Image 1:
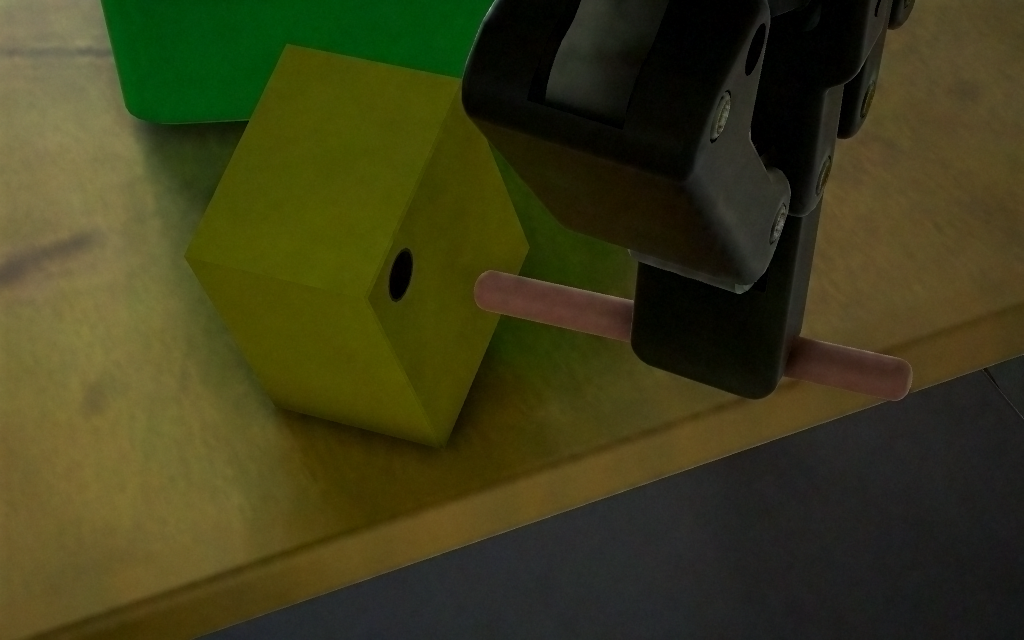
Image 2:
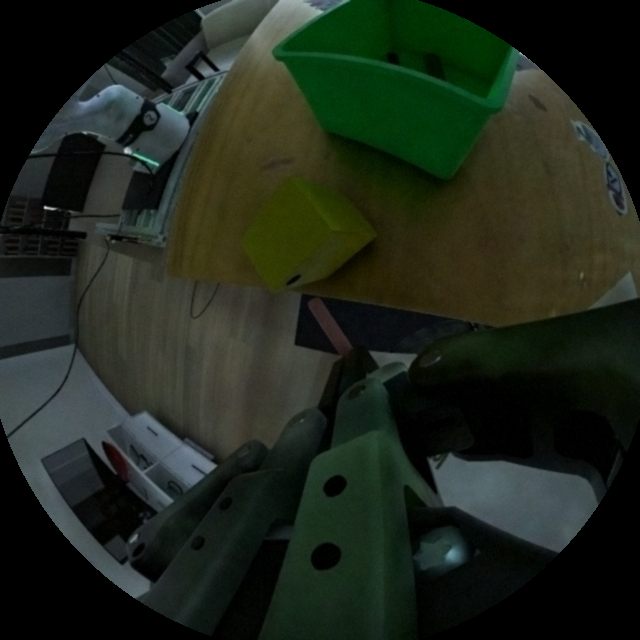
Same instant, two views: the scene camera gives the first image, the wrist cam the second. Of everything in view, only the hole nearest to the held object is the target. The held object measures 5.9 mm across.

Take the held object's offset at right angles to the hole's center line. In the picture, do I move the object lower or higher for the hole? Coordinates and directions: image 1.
Move it lower in the picture.

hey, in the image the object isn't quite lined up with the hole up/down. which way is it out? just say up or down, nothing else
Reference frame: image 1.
up

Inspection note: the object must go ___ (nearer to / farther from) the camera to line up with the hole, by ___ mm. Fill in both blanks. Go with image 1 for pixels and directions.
Nearer to, 1.8 mm

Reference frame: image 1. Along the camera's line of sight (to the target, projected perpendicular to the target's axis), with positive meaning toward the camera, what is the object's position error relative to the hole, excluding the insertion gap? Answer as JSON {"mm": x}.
{"mm": -1.8}
